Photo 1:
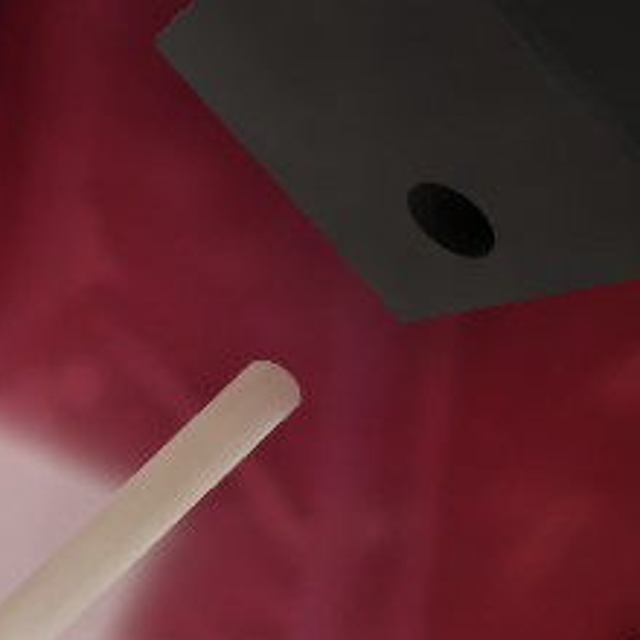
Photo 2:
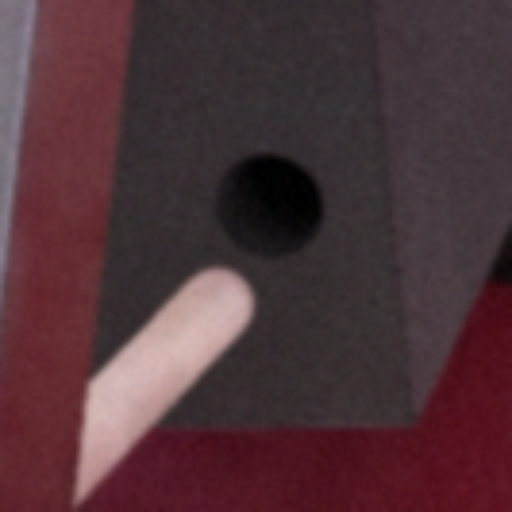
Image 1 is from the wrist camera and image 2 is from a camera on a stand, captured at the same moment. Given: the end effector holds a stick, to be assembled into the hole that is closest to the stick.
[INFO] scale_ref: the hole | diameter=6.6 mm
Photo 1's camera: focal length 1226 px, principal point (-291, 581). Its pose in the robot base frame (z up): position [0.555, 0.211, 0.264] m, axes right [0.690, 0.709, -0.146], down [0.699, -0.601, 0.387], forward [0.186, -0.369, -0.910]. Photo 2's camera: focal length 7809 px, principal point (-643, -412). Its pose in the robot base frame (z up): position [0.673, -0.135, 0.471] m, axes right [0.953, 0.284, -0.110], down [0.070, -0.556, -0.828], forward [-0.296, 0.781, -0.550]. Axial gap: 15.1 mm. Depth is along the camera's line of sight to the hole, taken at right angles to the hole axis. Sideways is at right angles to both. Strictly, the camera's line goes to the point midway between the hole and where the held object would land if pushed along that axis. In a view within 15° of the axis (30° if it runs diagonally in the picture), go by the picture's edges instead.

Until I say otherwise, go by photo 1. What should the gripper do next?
Tilt the stick's tail end 7° to the far side, pivoting on its leading end. Then slide it straight in.
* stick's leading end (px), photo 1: (278, 380)
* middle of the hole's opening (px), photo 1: (450, 220)
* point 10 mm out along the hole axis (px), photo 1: (336, 326)
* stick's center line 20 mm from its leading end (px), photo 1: (69, 580)
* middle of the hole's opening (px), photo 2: (269, 206)
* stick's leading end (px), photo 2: (220, 301)
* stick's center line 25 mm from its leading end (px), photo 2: (116, 408)
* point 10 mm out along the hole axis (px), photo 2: (236, 265)
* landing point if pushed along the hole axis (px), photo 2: (271, 210)
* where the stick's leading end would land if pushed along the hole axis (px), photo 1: (448, 222)
